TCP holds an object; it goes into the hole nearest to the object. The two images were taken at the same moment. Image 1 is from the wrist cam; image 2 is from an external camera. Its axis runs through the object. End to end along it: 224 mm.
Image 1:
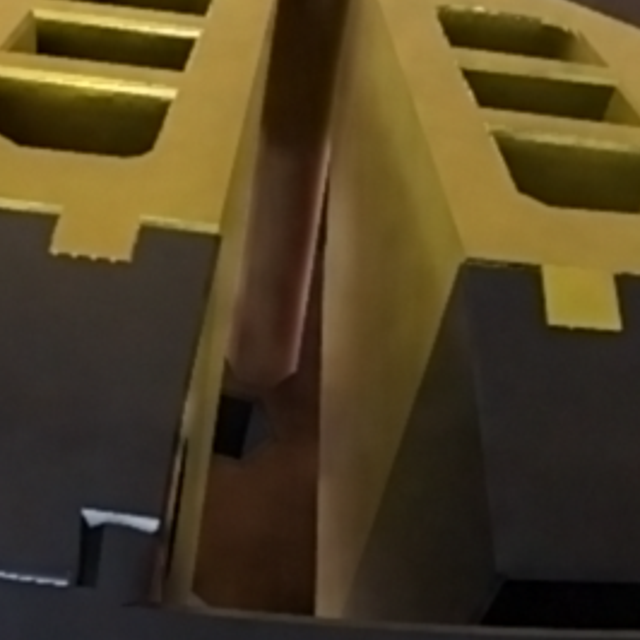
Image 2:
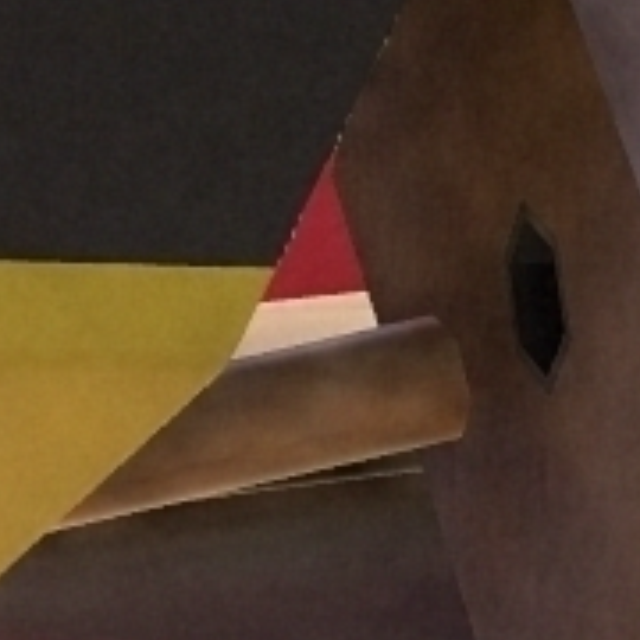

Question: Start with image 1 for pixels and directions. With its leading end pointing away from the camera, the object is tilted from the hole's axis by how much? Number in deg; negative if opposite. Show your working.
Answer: Leading end at (260, 362)
30 mm back along its center line: (294, 127)
If it were straight, that would be at (312, 145)
The difference has a component of 14.6 px away from the camera
At about 6.3 px/mm, that's 14.6 / 6.3 = 2.3 mm
Its tail end leans asin(2.3 / 30) = 4° that way, so its leading end points toward the camera
Final answer: -4
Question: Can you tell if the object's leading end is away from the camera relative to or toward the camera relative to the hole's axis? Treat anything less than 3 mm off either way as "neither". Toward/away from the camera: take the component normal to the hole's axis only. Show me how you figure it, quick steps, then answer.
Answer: Image 1: leading end at (260, 362), hole at (225, 424)
Image 2: leading end at (447, 376), hole at (536, 298)
Let g be the gap along the axis, d the offset away from image 1's camera, and s the offset to the right in image 1
s ≈ 2.3 mm
In image 1 it looks 7.4 mm out along the axis: 0.65 g + 0.76 d - 0.01 s = 7.4
In image 2 it looks 6.1 mm out along the axis: 0.94 g + 0.13 d + 0.31 s = 6.1
Solving: g = 5.0 mm, d = 5.5 mm
Final answer: away
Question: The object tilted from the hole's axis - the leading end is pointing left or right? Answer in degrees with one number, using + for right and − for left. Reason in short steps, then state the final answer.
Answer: Leading end at (260, 362)
30 mm back along its center line: (294, 127)
If it were straight, that would be at (312, 145)
The difference has a component of 22.1 px left
At about 10.67 px/mm, that's 22.1 / 10.67 = 2.1 mm
Its tail end leans asin(2.1 / 30) = 4° that way, so its leading end points right
Final answer: +4
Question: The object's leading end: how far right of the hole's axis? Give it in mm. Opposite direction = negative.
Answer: +2.3
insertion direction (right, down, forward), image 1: [-0.23, 0.79, 0.57]
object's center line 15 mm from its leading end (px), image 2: (219, 427)
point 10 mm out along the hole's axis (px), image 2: (380, 314)
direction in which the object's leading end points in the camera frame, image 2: [0.90, -0.27, 0.35]
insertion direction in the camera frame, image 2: [0.93, -0.17, 0.34]
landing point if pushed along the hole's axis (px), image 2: (521, 367)
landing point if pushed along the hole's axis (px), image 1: (253, 392)
